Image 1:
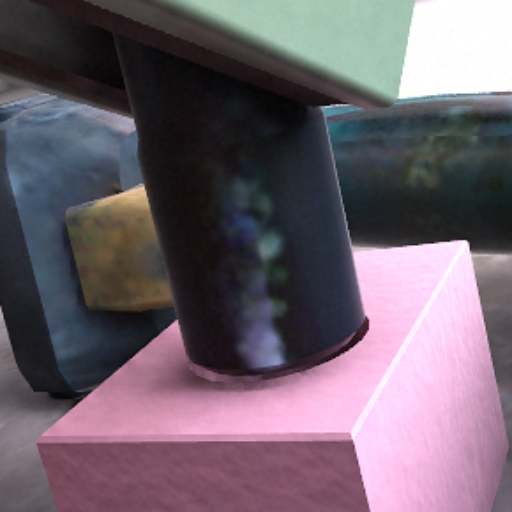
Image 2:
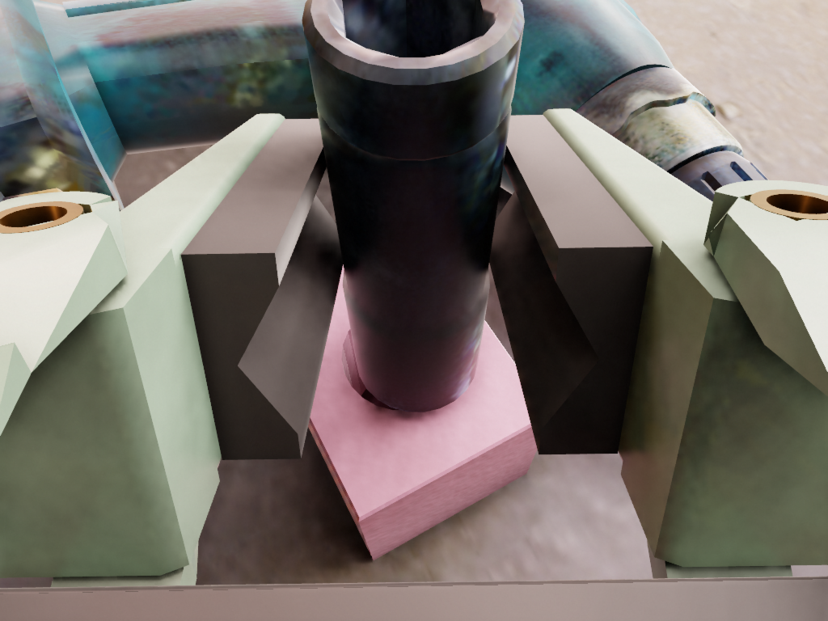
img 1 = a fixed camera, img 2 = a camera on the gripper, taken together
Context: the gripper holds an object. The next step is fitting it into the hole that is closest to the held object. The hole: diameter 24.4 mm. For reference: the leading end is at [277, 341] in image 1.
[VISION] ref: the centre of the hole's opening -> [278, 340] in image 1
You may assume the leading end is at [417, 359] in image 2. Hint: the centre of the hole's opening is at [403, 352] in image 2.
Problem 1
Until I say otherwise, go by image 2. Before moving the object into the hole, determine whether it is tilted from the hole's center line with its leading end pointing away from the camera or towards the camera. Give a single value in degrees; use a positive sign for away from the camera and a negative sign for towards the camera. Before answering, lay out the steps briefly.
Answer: If it were straight, the object would be seen about 27° from end-on
It's seen about 28° from end-on
Its tail end leans 28 - 27 = 1° away from the camera, so its leading end points towards the camera
So: -1
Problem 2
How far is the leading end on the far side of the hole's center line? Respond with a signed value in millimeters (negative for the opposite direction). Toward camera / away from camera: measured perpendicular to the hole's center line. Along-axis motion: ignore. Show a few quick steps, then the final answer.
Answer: Image 2: leading end at [417, 359], hole at [403, 352]
Image 1: leading end at [277, 341], hole at [278, 340]
Let g be the gap along the axis, d the offset away from image 2's camera, and s the offset to the right in image 2
s ≈ 2.7 mm
In image 2 it looks -1.5 mm out along the axis: 0.46 g + 0.89 d - 0.02 s = -1.5
In image 1 it looks -0.1 mm out along the axis: 0.94 g + 0.21 d - 0.28 s = -0.1
Solving: g = 1.2 mm, d = -2.2 mm
So: -2.2
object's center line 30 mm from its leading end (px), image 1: [225, 114]
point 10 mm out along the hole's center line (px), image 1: [261, 270]
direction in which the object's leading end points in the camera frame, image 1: [0.22, 0.96, 0.19]
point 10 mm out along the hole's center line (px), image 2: [401, 328]
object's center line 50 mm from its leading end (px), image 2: [415, 179]
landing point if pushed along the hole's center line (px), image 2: [417, 362]
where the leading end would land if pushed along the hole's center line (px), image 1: [279, 350]
